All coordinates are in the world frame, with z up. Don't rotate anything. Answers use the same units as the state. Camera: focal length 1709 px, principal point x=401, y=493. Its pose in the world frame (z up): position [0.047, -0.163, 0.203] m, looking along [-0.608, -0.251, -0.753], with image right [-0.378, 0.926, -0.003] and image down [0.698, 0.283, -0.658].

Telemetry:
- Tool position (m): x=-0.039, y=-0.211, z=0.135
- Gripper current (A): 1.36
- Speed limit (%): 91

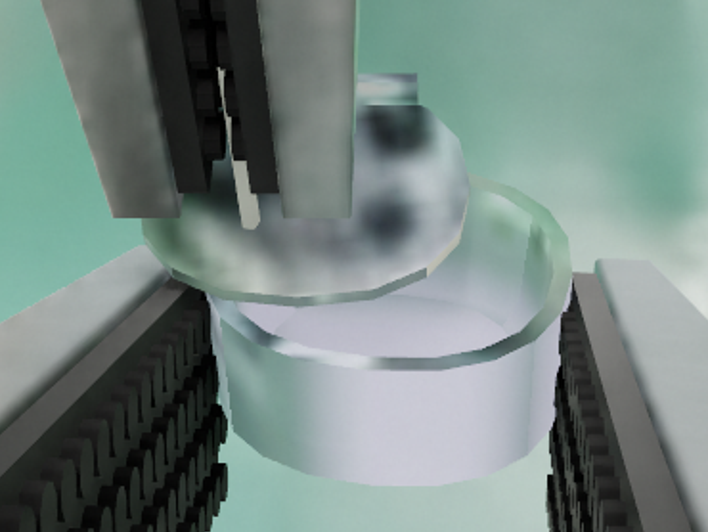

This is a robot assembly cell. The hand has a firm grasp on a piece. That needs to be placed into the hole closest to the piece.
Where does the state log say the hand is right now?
x=-0.039, y=-0.211, z=0.135
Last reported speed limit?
91%
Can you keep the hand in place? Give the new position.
x=-0.039, y=-0.211, z=0.135
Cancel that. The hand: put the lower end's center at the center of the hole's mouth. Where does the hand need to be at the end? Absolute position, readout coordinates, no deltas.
x=-0.039, y=-0.204, z=0.131
